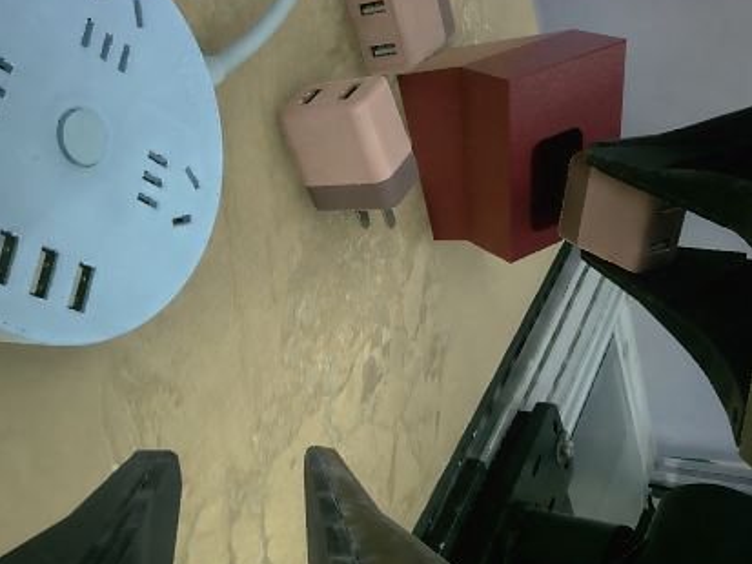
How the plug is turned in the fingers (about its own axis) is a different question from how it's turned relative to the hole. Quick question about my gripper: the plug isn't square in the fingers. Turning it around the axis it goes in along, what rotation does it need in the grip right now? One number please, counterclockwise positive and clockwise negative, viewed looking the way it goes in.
10.5°
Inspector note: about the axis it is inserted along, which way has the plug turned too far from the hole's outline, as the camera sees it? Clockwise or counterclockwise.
clockwise
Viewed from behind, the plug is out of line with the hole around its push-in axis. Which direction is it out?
Clockwise
